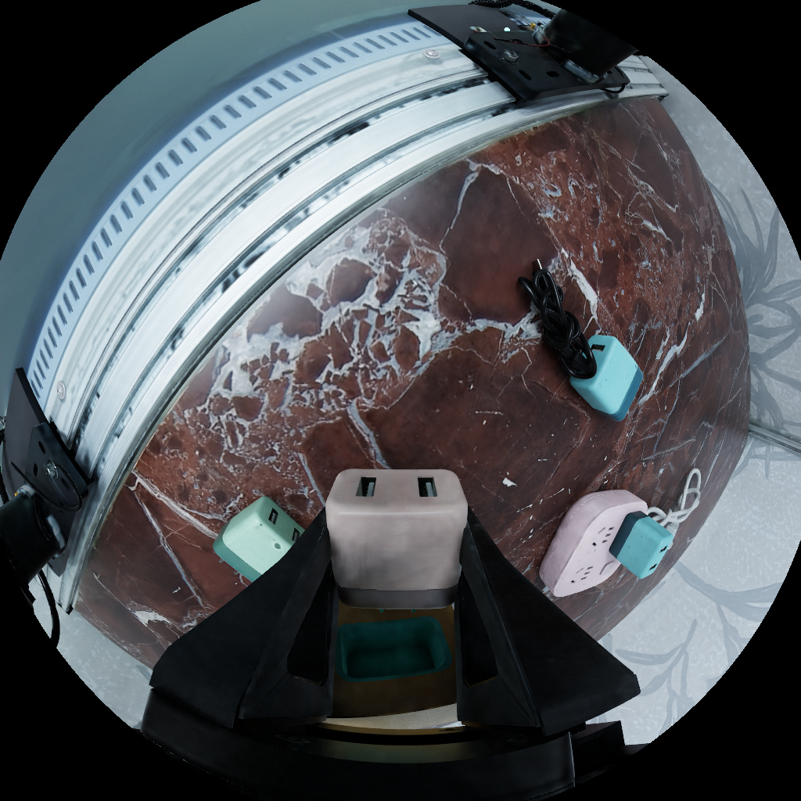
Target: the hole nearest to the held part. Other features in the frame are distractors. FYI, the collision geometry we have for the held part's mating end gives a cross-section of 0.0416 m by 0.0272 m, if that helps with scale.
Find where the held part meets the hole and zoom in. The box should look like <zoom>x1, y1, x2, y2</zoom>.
<zoom>230, 460, 500, 730</zoom>
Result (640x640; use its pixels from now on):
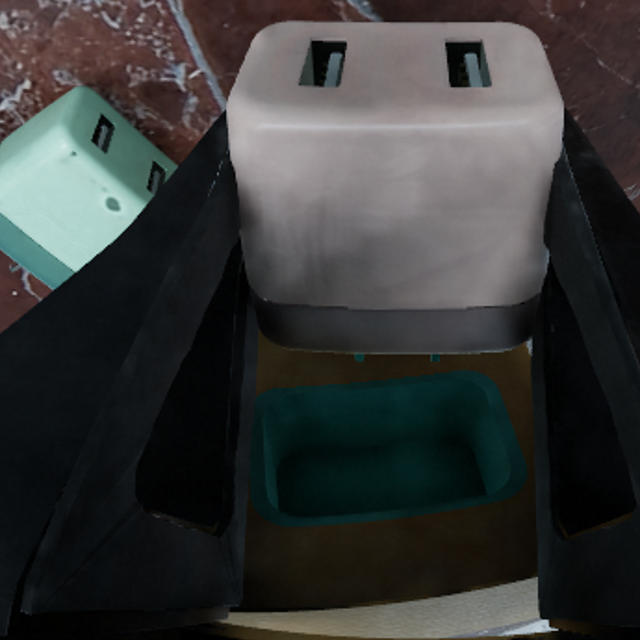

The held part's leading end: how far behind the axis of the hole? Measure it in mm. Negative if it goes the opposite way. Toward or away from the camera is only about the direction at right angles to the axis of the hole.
+10.0

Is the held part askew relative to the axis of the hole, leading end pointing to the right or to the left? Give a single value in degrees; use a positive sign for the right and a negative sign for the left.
+1

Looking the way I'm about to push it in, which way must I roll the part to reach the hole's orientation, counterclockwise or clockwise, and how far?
Counterclockwise, 10°.

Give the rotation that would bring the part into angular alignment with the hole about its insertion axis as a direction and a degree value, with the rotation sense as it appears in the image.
anticlockwise 10 deg

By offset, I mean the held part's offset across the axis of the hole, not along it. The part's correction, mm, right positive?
-2.1 mm

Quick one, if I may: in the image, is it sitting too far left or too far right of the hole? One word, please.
right

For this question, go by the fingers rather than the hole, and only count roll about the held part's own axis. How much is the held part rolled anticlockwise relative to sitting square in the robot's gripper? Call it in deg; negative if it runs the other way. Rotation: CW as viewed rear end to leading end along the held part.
+1

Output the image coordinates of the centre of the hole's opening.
[383, 446]

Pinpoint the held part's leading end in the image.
[397, 352]

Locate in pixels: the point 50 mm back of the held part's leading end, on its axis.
[395, 131]

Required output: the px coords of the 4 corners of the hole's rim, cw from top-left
[261, 395], [479, 373], [519, 488], [268, 519]

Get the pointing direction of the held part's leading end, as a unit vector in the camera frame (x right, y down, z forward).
[0.00, 0.97, 0.23]

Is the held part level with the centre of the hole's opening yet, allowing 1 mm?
No

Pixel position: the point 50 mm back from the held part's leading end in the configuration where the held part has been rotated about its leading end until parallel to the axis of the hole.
[405, 130]

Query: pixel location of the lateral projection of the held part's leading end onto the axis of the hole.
[383, 397]

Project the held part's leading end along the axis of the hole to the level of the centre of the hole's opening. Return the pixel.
[395, 404]

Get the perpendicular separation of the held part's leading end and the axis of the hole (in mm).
10.2 mm
